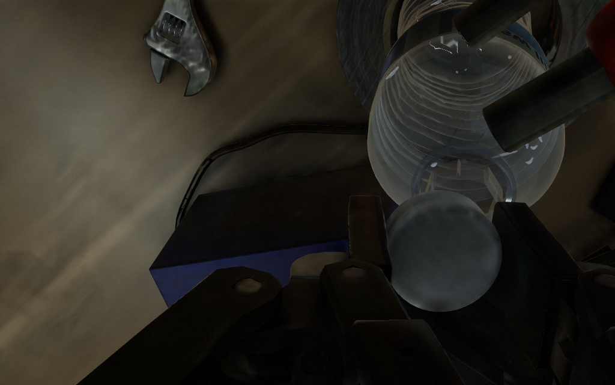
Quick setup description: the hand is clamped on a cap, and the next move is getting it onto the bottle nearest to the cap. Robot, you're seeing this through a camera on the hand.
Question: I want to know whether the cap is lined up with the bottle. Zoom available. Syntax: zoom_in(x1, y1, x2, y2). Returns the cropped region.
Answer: zoom_in(320, 100, 590, 370)
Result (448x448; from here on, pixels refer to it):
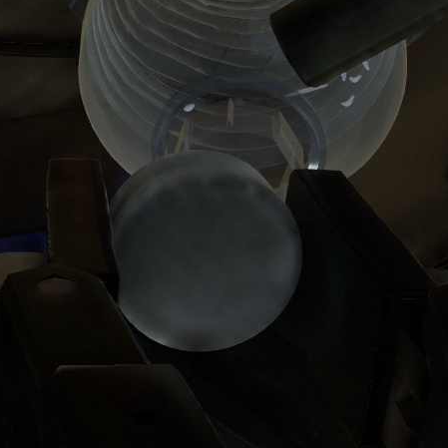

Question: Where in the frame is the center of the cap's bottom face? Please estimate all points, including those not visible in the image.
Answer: (191,237)

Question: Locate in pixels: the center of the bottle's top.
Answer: (235,177)

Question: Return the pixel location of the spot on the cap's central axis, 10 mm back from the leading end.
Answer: (204,268)

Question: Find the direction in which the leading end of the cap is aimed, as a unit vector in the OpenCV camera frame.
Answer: [-0.01, -0.35, 0.94]

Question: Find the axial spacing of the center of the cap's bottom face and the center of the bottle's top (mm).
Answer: 27.7 mm

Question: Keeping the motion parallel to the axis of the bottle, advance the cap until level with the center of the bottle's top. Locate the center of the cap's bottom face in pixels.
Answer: (200,142)

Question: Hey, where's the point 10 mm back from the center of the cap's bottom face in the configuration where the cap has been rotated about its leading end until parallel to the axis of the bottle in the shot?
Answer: (187,278)

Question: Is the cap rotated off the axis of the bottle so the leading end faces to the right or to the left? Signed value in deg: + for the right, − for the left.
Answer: -13

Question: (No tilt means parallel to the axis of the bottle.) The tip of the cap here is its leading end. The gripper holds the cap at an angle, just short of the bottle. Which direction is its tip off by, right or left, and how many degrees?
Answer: Left, 13 degrees

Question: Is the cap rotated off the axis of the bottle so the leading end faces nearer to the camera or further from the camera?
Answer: further

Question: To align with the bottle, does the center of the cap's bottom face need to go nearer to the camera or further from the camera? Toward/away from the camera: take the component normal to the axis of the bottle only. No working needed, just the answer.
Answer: further
